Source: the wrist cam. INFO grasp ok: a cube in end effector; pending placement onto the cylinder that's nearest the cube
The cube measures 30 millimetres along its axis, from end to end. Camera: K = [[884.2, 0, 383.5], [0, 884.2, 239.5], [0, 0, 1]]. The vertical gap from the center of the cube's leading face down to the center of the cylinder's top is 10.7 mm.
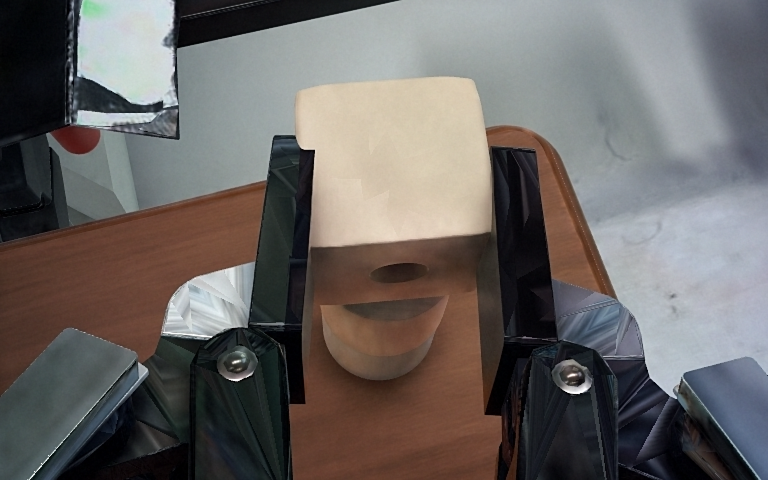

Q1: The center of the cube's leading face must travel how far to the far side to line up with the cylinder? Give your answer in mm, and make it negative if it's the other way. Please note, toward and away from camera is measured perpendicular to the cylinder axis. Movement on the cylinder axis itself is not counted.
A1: +0.3

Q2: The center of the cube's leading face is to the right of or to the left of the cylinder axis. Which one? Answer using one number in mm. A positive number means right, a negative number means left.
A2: -0.1

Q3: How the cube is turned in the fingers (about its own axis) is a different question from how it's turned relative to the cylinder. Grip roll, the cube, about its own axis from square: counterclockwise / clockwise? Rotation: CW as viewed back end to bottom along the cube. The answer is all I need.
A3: counterclockwise

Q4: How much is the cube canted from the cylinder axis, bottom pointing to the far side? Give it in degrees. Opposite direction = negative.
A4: +1

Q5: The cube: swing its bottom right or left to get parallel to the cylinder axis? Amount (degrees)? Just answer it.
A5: 0°
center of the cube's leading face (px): (387, 229)
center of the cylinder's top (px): (386, 249)
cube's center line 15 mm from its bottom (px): (390, 196)
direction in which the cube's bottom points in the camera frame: [-0.03, 0.36, 0.93]
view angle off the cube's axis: 22°
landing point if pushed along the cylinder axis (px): (386, 250)
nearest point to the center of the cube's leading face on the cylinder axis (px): (388, 228)
